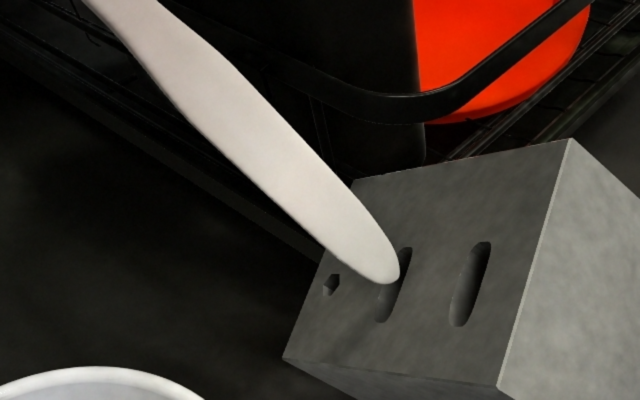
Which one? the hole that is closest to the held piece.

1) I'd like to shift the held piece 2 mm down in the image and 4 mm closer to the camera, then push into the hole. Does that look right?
Not yet. That move goes the wrong way. Swing the held piece's rear end 9° down in the image and 4° farther from the camera, pivoting on its leading end. Move the held piece 2 mm down in the image and 4 mm farther from the camera. Then push it straight in.
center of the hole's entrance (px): (392, 284)
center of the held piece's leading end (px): (396, 277)
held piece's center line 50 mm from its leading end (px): (252, 137)
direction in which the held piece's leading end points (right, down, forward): [0.62, 0.60, 0.51]
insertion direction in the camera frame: [0.74, 0.50, 0.46]
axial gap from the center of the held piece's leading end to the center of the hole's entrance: 3 mm
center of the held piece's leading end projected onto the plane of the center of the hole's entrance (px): (404, 282)
